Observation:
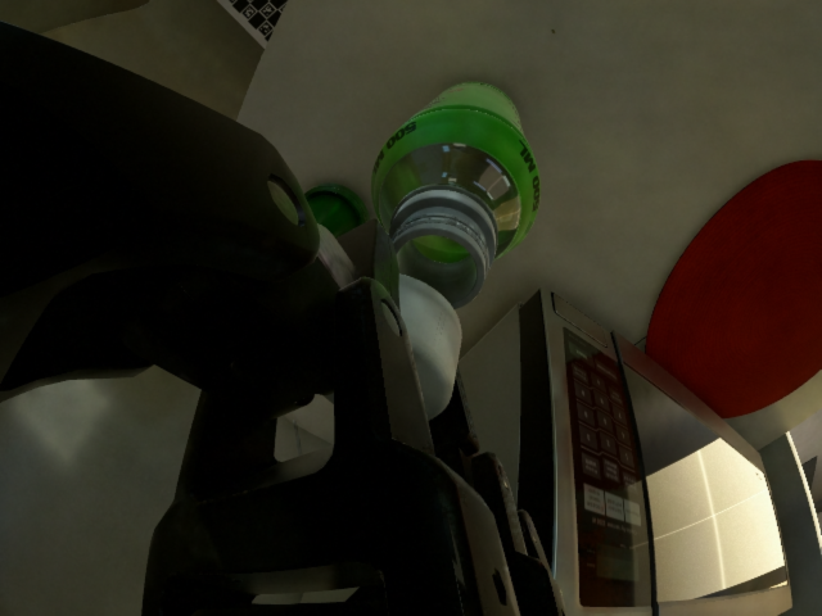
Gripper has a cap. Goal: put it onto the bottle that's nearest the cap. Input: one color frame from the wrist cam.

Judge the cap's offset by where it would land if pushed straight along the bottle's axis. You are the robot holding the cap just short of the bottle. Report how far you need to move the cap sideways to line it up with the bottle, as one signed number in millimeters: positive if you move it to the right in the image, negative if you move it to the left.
+5 mm
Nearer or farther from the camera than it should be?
farther
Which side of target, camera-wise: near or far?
Far.
